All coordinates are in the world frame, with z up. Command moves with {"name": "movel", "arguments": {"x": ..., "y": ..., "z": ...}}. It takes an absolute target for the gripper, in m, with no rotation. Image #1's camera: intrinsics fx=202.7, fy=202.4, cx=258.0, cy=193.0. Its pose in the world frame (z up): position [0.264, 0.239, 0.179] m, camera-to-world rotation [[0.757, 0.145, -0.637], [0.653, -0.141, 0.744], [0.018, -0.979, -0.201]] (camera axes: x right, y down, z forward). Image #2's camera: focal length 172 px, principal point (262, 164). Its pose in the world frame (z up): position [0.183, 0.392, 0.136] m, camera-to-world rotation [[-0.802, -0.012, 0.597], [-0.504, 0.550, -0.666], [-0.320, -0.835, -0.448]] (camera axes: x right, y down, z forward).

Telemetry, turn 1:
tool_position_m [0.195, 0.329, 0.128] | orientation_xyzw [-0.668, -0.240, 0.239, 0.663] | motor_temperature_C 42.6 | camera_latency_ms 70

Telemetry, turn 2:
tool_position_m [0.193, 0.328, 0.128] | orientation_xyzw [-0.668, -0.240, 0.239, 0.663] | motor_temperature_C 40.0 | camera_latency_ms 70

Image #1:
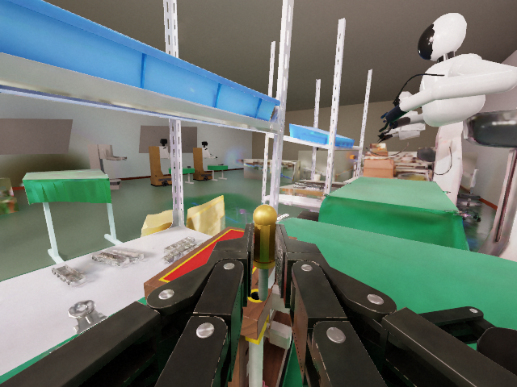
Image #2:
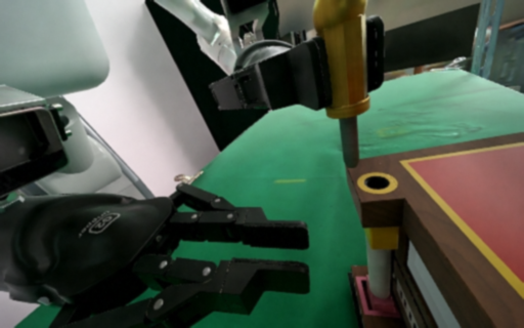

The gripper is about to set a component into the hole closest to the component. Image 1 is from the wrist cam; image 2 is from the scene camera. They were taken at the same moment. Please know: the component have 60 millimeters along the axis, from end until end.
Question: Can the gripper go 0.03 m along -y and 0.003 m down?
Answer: {"name": "movel", "arguments": {"x": 0.193, "y": 0.298, "z": 0.125}}
